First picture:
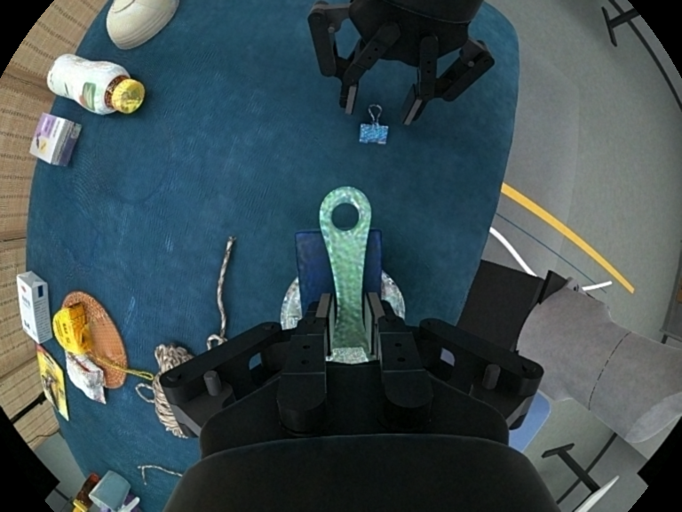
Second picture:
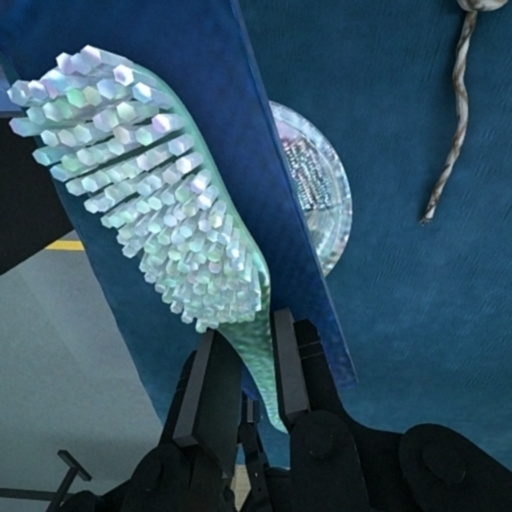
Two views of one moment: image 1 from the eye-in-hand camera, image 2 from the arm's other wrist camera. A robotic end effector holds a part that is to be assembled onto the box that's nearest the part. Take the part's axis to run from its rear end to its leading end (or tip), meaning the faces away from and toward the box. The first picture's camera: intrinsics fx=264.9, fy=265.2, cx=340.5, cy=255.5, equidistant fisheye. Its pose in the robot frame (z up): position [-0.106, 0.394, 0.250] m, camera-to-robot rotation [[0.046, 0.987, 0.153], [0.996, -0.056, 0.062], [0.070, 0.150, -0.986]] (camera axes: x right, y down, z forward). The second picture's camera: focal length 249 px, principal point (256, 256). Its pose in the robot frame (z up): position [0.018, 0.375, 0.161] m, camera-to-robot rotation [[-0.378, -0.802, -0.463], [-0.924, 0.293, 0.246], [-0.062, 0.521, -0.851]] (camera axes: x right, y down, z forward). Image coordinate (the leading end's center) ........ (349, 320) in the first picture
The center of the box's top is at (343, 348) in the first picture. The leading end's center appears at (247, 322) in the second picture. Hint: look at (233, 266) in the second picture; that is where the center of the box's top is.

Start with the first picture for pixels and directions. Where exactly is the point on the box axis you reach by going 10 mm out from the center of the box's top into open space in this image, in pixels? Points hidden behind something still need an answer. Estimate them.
(344, 355)
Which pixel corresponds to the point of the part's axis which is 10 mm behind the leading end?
(350, 327)
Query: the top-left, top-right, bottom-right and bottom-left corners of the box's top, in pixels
(293, 232), (381, 227), (380, 425), (314, 430)
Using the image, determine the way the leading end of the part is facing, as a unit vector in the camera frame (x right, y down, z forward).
[-0.04, -0.13, 0.99]
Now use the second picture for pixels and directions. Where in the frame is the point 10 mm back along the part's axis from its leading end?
(245, 345)
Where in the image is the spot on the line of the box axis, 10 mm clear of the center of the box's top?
(229, 285)
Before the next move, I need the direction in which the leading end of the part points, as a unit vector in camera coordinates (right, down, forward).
[0.03, -0.53, 0.85]
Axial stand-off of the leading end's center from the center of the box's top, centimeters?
0.4 cm
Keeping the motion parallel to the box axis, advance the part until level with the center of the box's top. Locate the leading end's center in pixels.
(248, 313)
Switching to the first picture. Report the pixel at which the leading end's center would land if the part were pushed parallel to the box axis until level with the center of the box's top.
(348, 318)
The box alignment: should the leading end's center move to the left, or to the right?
left
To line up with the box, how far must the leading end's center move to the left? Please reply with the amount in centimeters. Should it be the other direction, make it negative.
0.7
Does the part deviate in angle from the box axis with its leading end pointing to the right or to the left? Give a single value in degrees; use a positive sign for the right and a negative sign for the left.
1
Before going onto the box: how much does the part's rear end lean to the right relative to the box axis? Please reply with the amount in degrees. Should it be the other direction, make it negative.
-1
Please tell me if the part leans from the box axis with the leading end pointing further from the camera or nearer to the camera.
further
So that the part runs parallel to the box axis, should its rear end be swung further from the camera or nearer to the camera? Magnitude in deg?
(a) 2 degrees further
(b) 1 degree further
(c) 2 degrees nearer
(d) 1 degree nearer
a
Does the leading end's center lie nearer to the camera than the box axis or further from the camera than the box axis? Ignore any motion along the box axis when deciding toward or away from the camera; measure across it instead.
nearer
